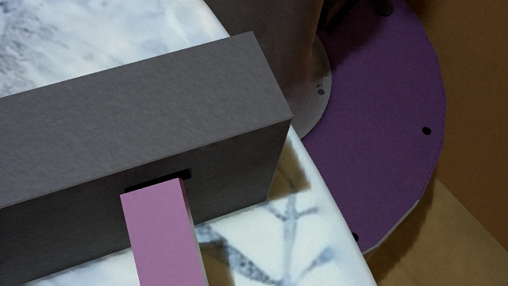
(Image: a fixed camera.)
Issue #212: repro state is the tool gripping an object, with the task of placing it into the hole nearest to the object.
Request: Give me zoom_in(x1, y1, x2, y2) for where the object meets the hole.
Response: zoom_in(0, 26, 260, 286)
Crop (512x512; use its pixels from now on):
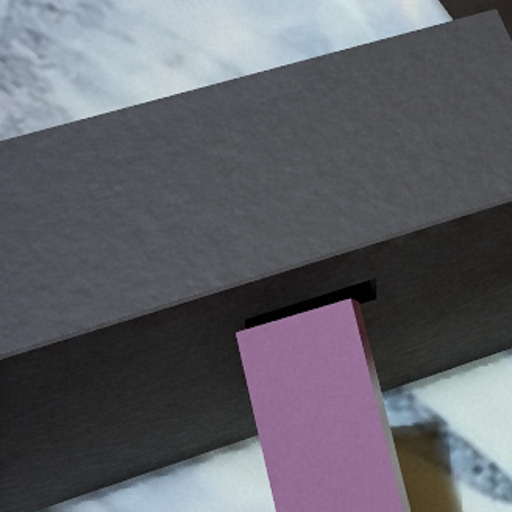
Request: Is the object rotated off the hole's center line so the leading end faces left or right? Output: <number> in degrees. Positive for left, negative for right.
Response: -6
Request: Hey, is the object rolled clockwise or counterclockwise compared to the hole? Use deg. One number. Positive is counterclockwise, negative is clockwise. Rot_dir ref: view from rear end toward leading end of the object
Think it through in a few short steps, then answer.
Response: Across its leading end, its midline runs from (241, 333) to (355, 300)
Matched to the hole, that would run from (237, 331) to (357, 303)
So it's rolled about 20° counterclockwise
=> +20
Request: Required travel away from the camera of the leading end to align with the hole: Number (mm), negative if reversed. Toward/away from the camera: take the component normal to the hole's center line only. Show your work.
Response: Leading end at (297, 317), hole at (312, 309)
Gap along the axis ≈ 6.6 mm
Pushed straight in, it lands at (285, 281)
Its miss has a component of 34.8 px towards the camera
Scale that way ≈ 2.39 px/mm
Offset = 34.8 / 2.39 = 14.6 mm
=> +14.6
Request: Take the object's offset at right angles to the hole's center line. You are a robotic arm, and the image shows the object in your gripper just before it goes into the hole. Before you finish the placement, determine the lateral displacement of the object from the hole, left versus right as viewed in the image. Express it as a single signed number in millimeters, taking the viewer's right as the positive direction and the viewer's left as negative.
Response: -2.7 mm
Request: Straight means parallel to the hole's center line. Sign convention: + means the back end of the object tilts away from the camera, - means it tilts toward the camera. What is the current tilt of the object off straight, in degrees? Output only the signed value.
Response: +12
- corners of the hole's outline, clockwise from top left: (244, 319), (377, 277), (376, 299), (248, 340)
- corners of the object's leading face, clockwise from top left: (235, 332), (350, 298), (359, 301), (246, 335)
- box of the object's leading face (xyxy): [235, 298, 359, 335]
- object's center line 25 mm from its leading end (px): (333, 469)
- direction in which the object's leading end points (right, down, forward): [-0.26, -0.94, 0.20]
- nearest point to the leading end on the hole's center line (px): (324, 342)
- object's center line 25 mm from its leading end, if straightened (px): (348, 458)
